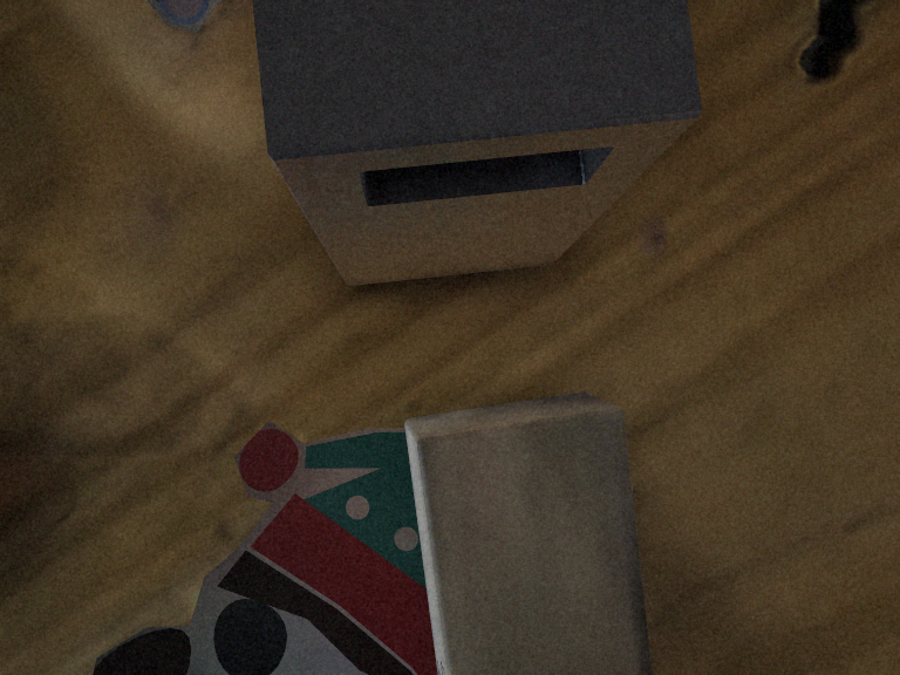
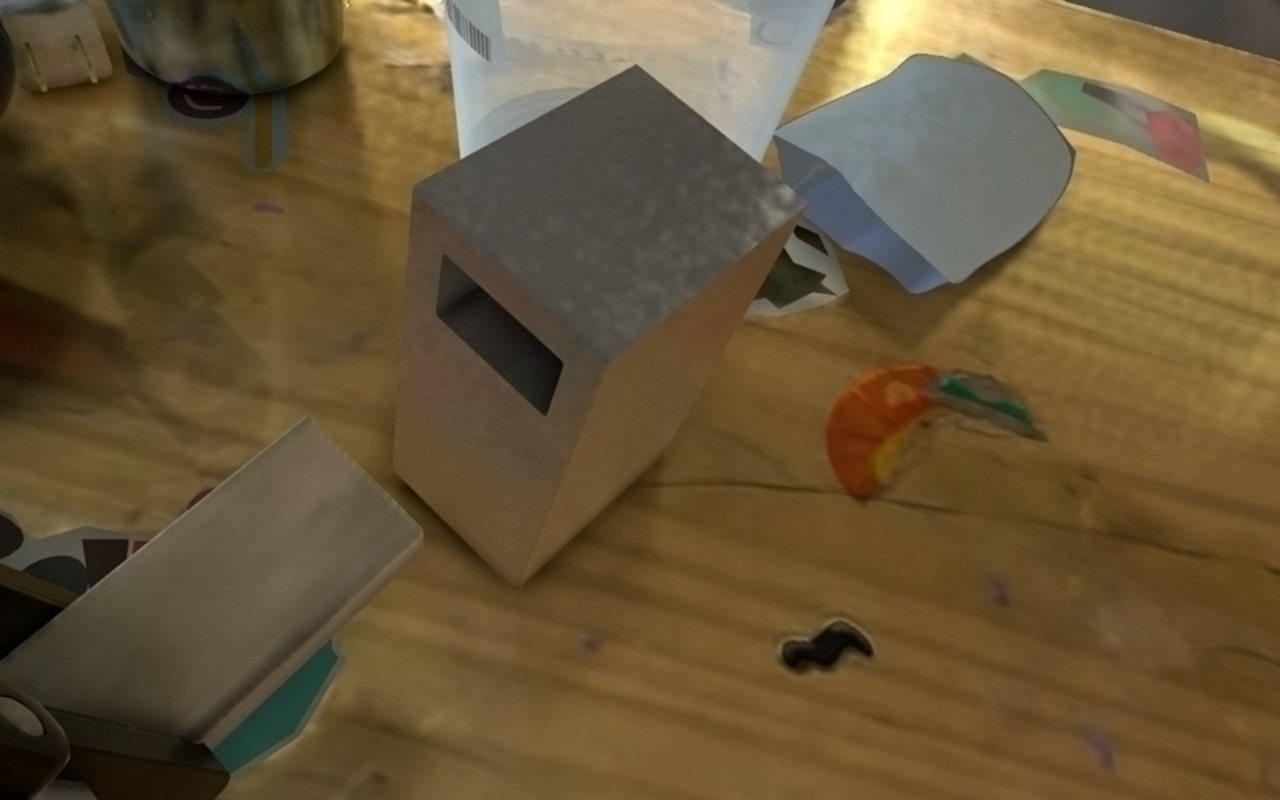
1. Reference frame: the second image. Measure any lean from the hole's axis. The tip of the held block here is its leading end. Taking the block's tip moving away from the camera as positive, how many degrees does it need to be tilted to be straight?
8°

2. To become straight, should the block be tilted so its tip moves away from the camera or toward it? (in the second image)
It should be tilted so its tip moves away from the camera.

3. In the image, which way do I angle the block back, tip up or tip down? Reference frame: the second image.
Tip down

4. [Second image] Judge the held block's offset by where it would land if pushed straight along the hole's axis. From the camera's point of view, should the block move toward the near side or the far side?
Toward the near side.

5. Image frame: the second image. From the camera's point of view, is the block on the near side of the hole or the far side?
The far side.

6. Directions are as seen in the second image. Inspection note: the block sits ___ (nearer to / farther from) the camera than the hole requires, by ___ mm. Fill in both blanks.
Farther from, 13 mm

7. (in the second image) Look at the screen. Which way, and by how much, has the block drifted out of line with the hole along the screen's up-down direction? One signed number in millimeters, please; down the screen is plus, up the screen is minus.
+7 mm

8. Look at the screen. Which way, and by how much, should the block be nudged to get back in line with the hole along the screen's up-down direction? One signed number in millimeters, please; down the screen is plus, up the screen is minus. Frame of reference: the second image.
-7 mm

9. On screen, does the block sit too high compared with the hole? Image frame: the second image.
No
